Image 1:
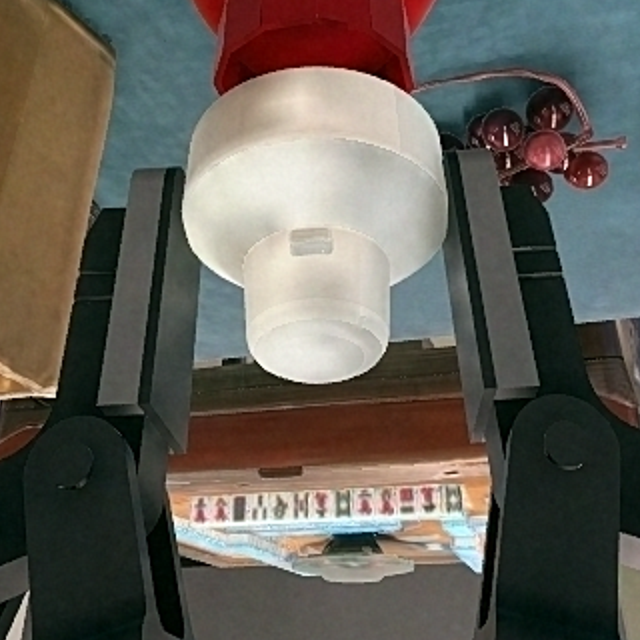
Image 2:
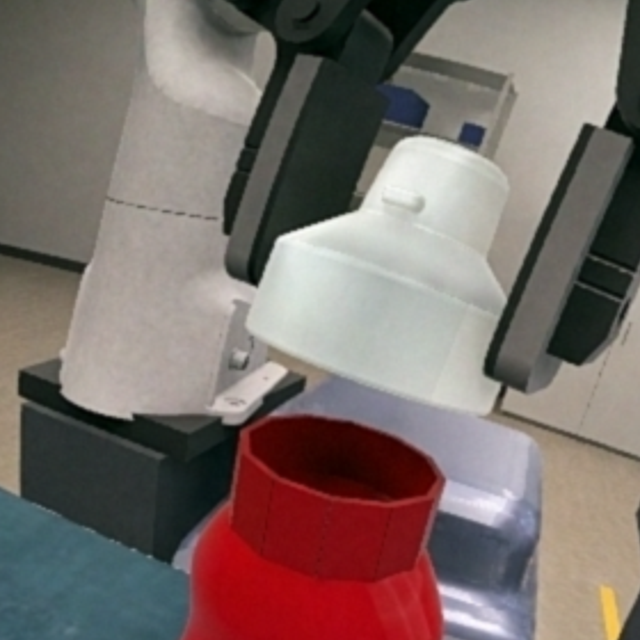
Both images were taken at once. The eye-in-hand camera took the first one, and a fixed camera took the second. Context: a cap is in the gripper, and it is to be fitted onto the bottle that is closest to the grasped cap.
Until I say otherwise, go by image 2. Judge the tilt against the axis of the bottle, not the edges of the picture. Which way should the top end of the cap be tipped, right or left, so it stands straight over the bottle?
It should be tipped left.
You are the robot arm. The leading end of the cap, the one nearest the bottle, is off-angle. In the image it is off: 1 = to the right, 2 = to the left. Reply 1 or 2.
2
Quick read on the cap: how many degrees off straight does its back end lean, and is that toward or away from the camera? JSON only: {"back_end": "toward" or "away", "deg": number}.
{"back_end": "away", "deg": 8}
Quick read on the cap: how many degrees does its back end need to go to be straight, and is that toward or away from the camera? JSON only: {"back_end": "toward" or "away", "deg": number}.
{"back_end": "toward", "deg": 8}
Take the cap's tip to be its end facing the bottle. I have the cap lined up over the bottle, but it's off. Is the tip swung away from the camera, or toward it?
Toward the camera.
